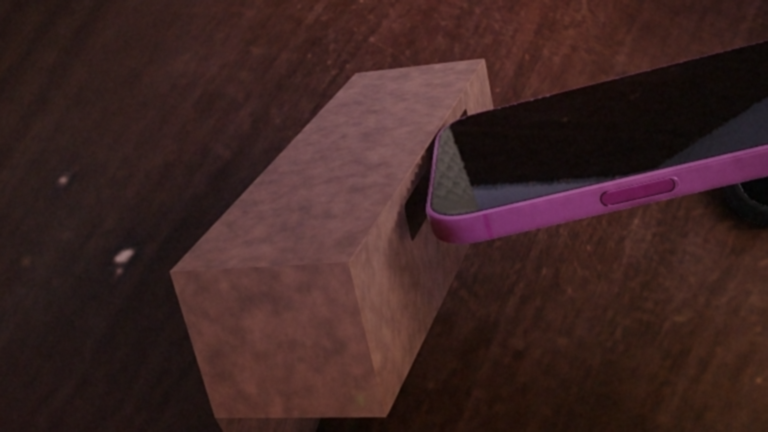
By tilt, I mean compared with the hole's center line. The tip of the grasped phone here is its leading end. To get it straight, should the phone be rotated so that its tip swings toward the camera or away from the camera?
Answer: Away from the camera
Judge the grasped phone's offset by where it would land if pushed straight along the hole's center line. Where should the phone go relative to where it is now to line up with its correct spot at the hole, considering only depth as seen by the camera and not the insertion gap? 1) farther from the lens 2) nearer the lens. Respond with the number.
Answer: 1
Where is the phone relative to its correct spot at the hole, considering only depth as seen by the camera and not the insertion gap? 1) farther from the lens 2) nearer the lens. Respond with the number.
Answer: 2
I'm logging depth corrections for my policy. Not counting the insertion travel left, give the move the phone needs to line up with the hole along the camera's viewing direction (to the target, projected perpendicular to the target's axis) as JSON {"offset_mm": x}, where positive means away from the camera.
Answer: {"offset_mm": 28}
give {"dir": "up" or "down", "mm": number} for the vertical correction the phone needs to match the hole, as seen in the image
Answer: {"dir": "up", "mm": 3}
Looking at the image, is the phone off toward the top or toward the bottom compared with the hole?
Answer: It's off toward the bottom of the image.
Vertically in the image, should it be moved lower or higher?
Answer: Higher
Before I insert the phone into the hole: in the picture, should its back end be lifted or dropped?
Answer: Dropped
